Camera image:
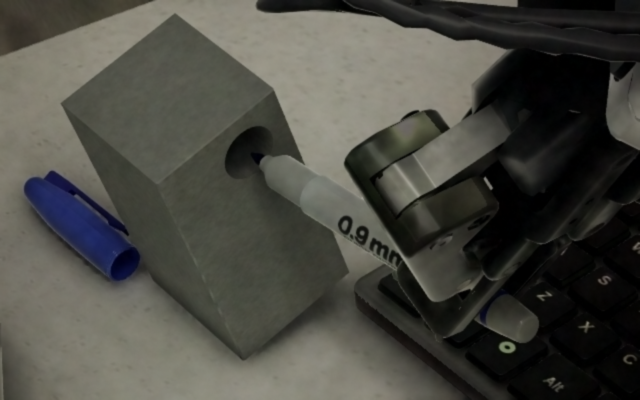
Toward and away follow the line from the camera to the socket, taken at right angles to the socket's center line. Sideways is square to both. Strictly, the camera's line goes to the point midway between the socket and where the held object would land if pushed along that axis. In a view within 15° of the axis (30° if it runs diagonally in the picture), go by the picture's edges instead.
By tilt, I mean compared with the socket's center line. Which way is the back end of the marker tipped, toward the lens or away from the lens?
Toward the lens
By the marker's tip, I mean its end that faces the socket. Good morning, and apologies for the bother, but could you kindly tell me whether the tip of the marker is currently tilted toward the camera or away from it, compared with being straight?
Away
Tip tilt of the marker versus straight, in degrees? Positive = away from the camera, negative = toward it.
+5°
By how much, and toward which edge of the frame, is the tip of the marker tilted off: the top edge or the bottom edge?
4° toward the bottom edge
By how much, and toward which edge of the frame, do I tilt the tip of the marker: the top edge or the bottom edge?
4° toward the top edge
